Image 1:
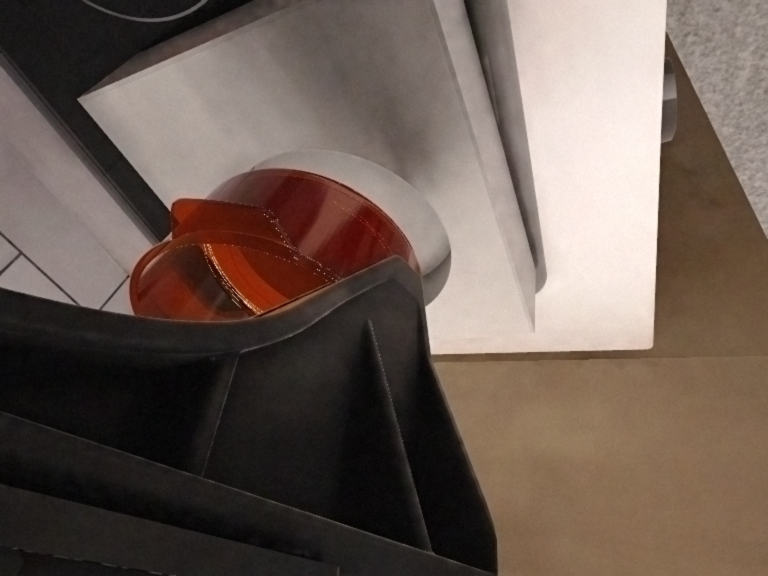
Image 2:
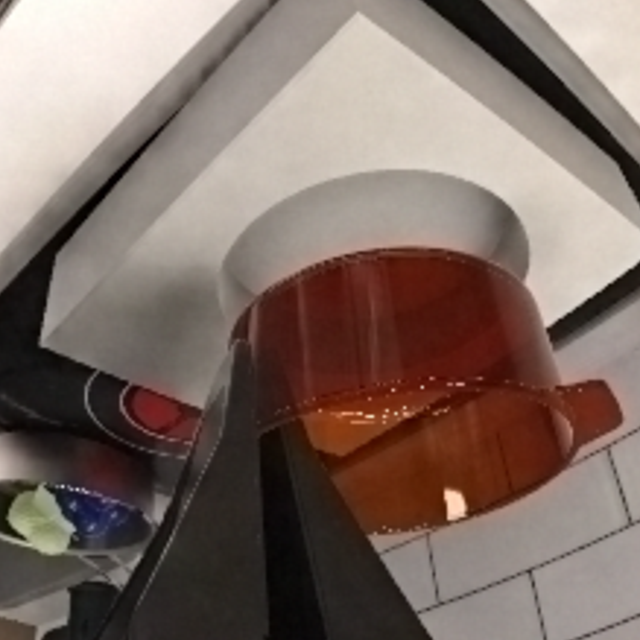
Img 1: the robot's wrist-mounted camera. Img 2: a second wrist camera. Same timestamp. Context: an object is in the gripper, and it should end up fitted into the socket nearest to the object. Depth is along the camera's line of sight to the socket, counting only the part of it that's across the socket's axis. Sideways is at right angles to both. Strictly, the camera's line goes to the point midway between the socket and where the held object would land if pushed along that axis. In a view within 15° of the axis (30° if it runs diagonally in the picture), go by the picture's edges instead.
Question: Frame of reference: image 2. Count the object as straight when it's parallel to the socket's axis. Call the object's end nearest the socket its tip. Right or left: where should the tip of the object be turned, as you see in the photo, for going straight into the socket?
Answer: left
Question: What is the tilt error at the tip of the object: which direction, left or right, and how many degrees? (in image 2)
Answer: Right, 2°
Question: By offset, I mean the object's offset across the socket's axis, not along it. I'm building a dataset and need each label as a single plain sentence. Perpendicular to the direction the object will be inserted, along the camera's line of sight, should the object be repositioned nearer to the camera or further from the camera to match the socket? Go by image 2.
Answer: It should be repositioned nearer to the camera.
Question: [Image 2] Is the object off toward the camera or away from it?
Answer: away
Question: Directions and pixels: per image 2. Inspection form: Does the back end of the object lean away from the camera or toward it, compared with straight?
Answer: The back end leans 2° away from the camera.
